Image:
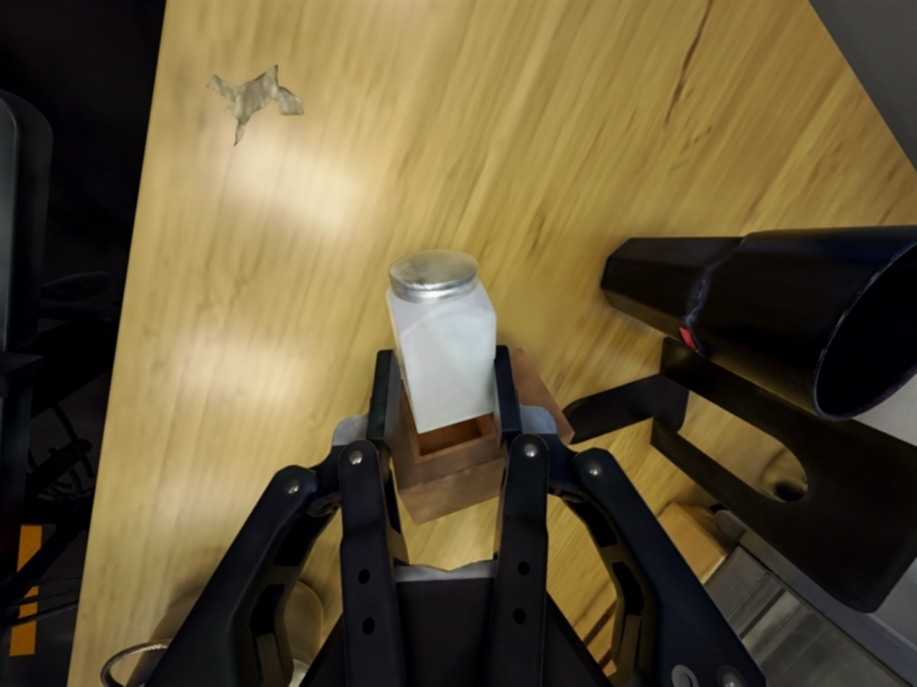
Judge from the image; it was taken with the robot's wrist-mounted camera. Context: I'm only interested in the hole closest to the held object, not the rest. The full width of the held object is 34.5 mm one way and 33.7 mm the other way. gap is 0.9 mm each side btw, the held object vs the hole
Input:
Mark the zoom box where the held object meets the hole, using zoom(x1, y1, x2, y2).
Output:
zoom(250, 190, 590, 530)
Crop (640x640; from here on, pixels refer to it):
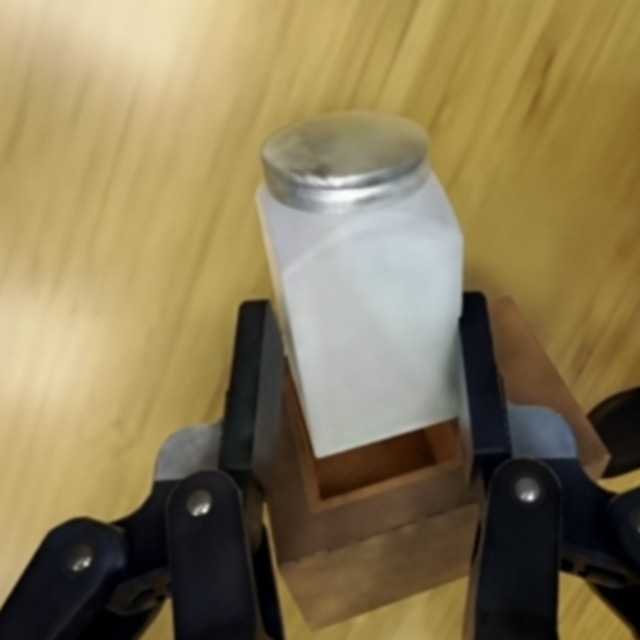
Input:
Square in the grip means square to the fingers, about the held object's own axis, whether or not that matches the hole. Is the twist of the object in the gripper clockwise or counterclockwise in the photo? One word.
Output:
counterclockwise
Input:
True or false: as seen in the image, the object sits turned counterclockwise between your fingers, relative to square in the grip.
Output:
True
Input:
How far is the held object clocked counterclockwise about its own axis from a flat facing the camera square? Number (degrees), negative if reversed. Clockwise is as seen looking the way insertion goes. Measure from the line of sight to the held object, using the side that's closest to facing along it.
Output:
12.6
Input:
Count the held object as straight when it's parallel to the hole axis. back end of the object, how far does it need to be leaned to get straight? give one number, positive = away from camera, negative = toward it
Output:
-10.8°
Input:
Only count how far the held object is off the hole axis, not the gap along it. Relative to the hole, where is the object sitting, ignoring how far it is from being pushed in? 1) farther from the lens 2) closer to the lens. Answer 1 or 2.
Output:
1
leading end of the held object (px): (368, 388)
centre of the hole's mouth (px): (371, 416)
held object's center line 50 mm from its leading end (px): (351, 212)
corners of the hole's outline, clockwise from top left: (289, 381), (415, 346), (463, 455), (319, 502)
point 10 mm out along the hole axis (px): (369, 395)
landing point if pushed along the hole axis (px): (371, 407)
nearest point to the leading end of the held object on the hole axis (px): (369, 396)
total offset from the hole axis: 2.5 mm
